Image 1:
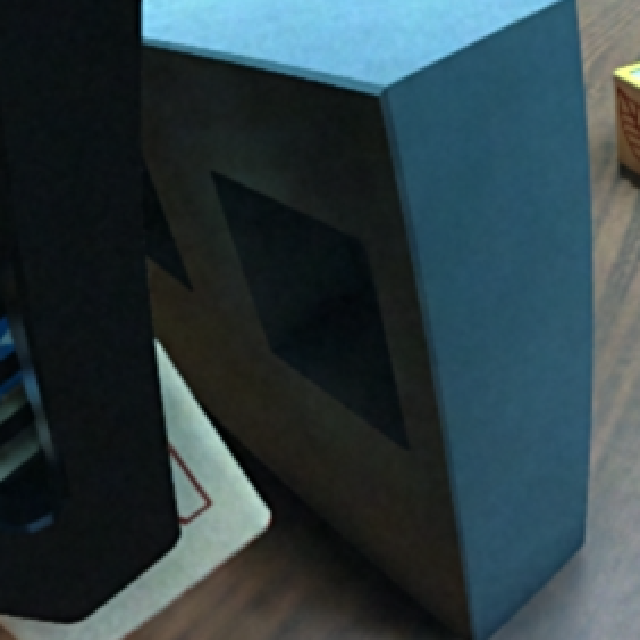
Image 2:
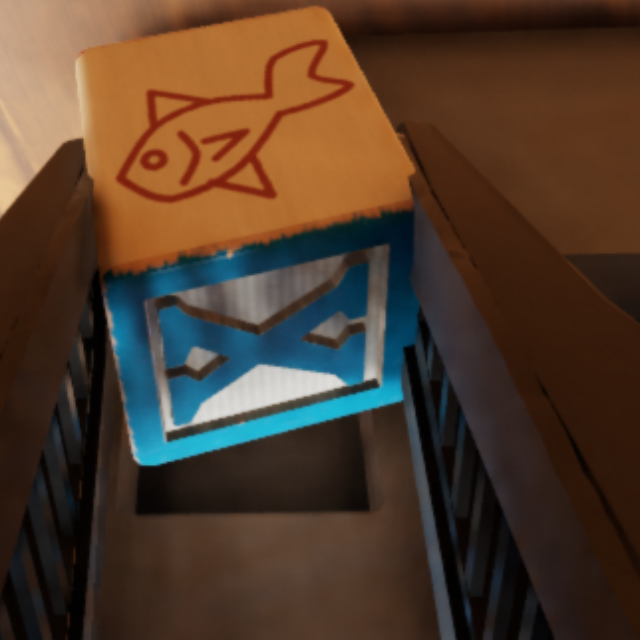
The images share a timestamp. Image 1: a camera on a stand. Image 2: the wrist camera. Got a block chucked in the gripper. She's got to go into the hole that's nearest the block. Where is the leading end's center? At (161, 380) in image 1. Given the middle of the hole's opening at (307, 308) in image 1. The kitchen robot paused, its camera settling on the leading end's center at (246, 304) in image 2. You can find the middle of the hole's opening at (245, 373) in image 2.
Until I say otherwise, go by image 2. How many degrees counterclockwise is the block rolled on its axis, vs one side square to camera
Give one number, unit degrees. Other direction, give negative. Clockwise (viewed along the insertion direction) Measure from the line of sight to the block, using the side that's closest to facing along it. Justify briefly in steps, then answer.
Across its leading end, its midline runs from (118, 334) to (367, 275)
Square to the camera, that would run from (118, 312) to (374, 296)
So it's rolled about 11° counterclockwise
Answer: 11
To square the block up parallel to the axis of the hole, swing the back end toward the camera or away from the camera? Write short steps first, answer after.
If it were straight, the block would be seen about 30° from end-on
It's seen about 35° from end-on
Its back end leans 35 - 30 = 5° away from the camera, so its leading end points toward the camera
Answer: Toward
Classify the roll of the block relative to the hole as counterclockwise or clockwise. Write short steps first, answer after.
Across its leading end, its midline runs from (118, 334) to (367, 275)
Matched to the hole, that would run from (118, 307) to (375, 301)
So it's rolled about 13° counterclockwise
Answer: Counterclockwise
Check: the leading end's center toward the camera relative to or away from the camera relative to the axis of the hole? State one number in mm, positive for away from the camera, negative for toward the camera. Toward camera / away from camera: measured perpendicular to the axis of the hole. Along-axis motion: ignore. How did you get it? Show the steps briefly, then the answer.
Image 2: leading end at (246, 304), hole at (245, 373)
Image 1: leading end at (161, 380), hole at (307, 308)
Let g be the gap along the axis, d the offset away from image 2's camera, and s the offset to the right in image 2
s ≈ 0.6 mm
In image 2 it looks 6.9 mm out along the axis: 0.44 g + 0.9 d = 6.9
In image 1 it looks 18.5 mm out along the axis: 0.93 g + 0.22 d + 0.3 s = 18.5
Solving: g = 20.2 mm, d = -2.2 mm
Answer: -2.2
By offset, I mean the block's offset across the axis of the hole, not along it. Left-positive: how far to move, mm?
0.6 mm
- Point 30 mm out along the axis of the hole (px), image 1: (100, 441)
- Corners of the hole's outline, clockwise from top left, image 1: (208, 168), (364, 242), (410, 454), (270, 351)
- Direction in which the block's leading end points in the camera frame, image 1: [0.76, -0.54, 0.35]
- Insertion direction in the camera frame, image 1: [0.79, -0.48, 0.40]
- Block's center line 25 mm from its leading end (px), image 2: (236, 149)
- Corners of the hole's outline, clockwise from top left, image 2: (136, 265), (351, 259), (384, 511), (114, 514)
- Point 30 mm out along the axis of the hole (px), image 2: (236, 237)
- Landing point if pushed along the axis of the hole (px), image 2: (251, 391)
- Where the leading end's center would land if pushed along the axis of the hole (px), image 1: (299, 292)
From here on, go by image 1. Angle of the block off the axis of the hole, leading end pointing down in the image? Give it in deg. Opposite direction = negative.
-4
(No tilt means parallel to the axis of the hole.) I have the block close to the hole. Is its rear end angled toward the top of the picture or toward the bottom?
Bottom
